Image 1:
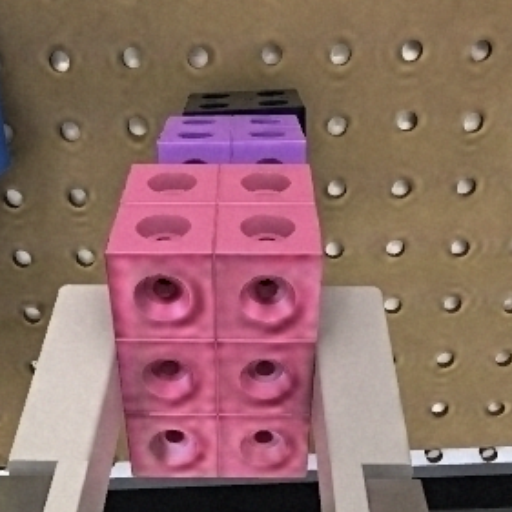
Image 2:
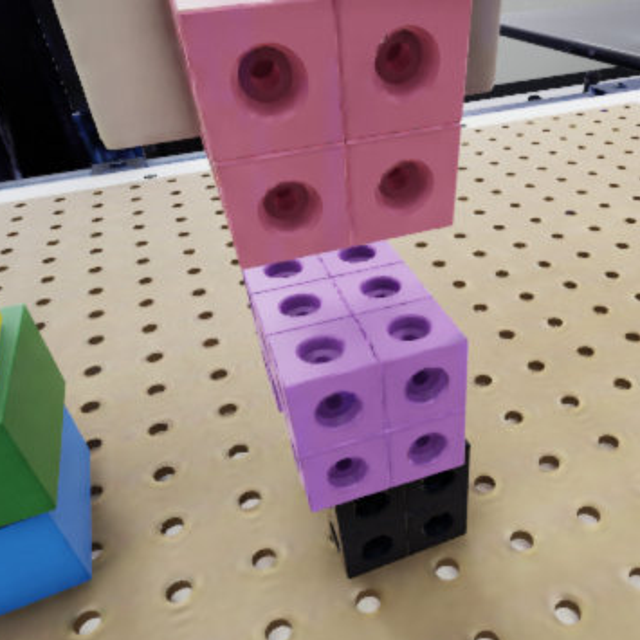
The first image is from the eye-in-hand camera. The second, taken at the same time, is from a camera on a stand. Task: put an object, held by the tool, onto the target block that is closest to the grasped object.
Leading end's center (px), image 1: (222, 275)
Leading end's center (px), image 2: (311, 167)
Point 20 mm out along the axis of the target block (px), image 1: (232, 270)
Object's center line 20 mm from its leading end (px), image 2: (299, 68)
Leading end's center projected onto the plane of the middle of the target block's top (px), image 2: (328, 292)
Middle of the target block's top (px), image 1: (232, 244)
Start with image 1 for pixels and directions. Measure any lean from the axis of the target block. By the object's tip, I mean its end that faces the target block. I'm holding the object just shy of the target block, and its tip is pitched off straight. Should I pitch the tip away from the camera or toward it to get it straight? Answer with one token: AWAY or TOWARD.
AWAY
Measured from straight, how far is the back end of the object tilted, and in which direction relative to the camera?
10°, away from the camera
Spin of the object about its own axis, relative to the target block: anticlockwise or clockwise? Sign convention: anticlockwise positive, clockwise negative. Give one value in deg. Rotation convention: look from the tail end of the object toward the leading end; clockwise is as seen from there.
-1
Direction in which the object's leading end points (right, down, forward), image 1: [0.02, -0.59, 0.81]
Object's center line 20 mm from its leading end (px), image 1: (219, 322)
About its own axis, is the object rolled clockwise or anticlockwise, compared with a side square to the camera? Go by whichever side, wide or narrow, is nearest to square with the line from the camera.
Anticlockwise
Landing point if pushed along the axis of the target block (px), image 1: (224, 236)
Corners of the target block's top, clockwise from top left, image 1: (154, 141), (307, 139), (301, 336), (166, 337)
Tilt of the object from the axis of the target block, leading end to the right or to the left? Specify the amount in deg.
0°
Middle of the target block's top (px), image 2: (341, 295)
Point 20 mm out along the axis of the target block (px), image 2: (331, 217)
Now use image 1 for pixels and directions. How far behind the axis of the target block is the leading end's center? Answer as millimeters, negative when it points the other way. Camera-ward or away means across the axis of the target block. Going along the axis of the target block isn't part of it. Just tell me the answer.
-2.5
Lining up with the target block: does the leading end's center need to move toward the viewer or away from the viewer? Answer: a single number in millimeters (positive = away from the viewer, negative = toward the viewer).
2.5
